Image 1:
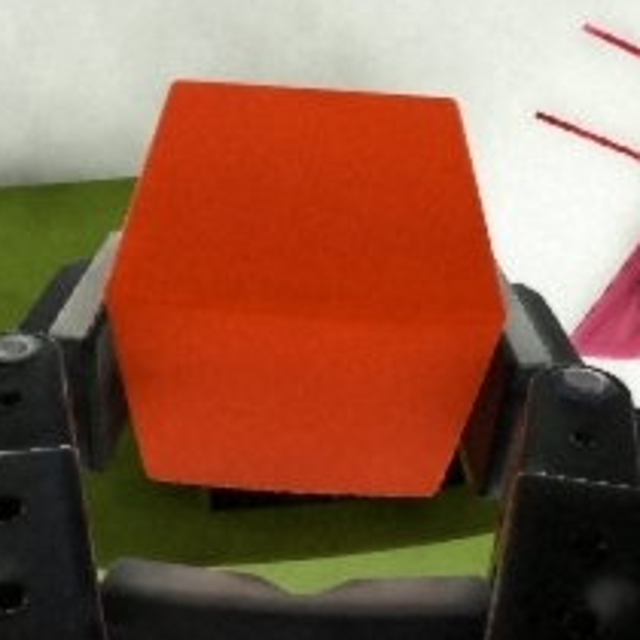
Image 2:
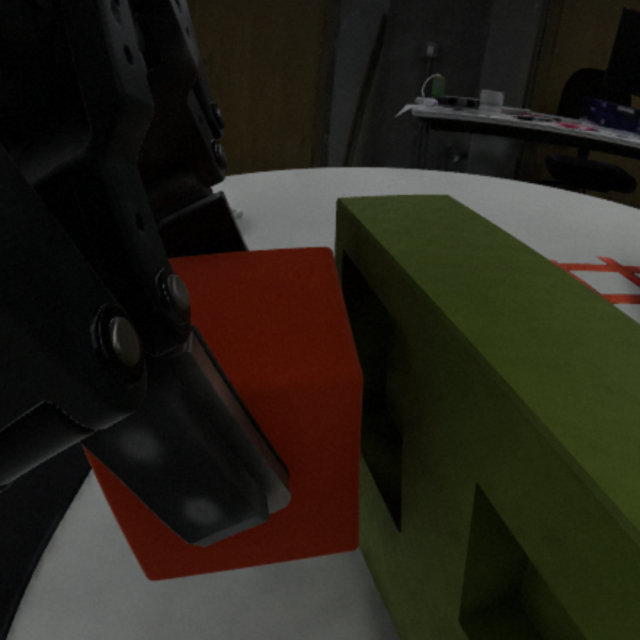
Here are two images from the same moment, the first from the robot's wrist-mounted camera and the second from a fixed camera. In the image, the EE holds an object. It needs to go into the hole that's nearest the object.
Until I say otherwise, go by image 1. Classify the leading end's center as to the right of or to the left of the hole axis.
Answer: Left

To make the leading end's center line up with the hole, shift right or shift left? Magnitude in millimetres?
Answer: Right, 5.7 mm

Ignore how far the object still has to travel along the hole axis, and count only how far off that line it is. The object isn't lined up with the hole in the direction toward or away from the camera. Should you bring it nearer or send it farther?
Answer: Farther

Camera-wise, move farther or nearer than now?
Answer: Farther

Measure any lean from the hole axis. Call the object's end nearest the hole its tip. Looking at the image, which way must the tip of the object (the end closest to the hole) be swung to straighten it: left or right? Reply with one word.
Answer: right

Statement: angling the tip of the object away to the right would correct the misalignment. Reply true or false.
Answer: true

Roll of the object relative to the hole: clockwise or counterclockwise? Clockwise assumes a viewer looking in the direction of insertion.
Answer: Clockwise

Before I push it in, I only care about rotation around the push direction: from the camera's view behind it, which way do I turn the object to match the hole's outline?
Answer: Counterclockwise
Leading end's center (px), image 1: (296, 379)
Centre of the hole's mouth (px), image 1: (327, 388)
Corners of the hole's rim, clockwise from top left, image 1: (200, 305), (427, 283), (483, 480), (199, 512)
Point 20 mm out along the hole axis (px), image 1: (323, 324)
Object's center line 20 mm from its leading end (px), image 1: (301, 311)
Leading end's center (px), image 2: (341, 395)
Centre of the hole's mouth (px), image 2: (366, 385)
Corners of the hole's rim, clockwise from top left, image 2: (342, 247), (407, 337), (401, 536), (343, 414)
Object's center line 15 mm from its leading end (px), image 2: (274, 402)
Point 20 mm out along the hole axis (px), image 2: (283, 400)
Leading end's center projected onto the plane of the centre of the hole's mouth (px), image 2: (373, 389)
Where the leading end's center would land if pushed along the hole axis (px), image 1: (298, 401)

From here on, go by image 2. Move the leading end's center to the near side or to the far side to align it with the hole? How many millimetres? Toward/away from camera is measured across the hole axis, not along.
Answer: Far side, 6.2 mm
